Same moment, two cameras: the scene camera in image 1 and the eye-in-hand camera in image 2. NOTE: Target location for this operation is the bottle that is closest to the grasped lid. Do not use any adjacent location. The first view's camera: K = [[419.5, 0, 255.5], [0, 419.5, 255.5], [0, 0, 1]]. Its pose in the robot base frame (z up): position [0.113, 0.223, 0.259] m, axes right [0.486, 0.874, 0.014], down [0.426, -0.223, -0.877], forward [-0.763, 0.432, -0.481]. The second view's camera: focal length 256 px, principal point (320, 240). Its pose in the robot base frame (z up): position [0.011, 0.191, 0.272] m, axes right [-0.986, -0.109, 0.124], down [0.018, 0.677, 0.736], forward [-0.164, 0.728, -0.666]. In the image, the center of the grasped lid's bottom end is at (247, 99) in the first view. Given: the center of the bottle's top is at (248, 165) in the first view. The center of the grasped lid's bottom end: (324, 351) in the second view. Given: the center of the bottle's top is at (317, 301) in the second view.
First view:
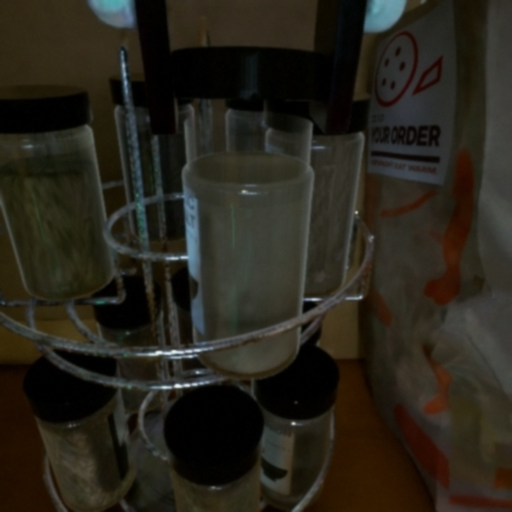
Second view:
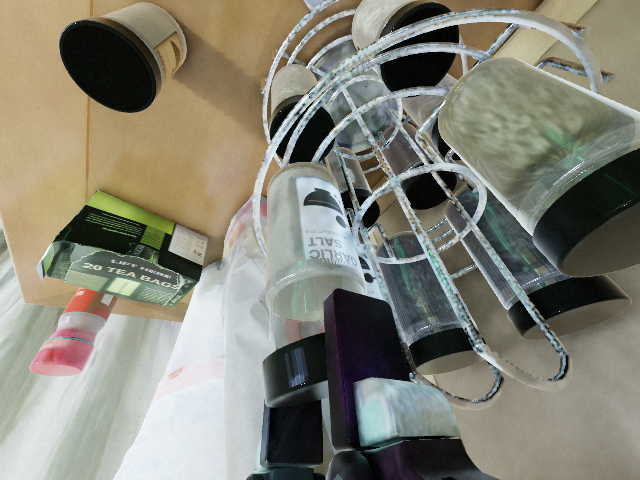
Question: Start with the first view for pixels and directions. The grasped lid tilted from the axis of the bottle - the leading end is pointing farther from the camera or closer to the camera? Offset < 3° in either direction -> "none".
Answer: closer
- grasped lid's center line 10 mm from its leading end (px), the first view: (247, 63)
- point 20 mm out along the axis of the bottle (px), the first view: (248, 100)
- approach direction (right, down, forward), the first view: [-0.01, 0.88, 0.48]
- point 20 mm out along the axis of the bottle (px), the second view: (323, 350)
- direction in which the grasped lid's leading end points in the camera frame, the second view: [-0.23, -0.77, 0.59]
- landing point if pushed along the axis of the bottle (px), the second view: (317, 301)
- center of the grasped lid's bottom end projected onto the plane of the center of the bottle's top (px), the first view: (247, 165)
